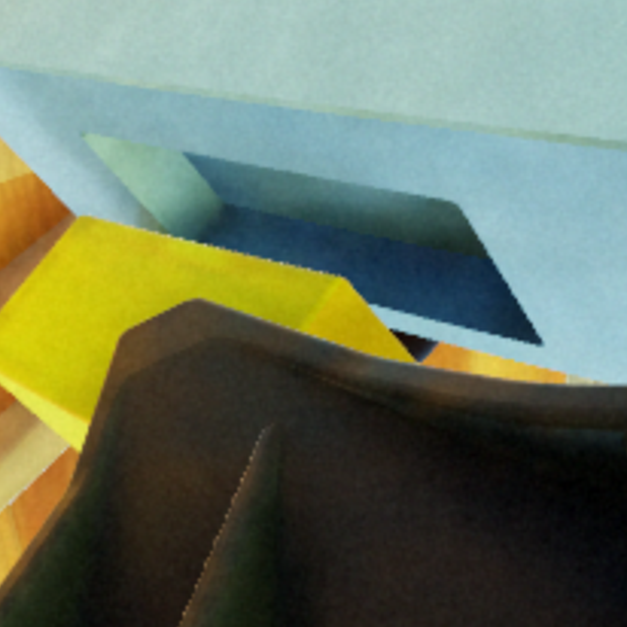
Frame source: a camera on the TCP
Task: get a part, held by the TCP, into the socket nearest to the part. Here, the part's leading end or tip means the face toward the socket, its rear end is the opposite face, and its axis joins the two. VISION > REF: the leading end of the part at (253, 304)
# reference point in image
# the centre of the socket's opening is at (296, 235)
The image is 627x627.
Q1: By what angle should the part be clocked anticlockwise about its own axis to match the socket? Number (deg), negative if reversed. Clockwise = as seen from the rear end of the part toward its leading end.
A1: -10
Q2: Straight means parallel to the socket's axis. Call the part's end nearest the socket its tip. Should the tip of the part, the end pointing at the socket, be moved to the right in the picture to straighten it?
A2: No
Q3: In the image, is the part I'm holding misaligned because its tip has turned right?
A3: Yes
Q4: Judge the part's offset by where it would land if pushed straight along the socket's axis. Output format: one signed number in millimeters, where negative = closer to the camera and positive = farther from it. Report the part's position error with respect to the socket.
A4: 12
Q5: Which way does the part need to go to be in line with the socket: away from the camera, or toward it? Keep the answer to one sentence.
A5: It needs to go toward the camera.
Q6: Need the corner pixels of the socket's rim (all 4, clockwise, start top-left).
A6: (75, 130), (456, 201), (546, 347), (190, 255)
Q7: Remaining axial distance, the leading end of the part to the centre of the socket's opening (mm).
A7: 7 mm
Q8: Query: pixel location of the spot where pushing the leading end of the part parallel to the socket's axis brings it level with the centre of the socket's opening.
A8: (280, 260)
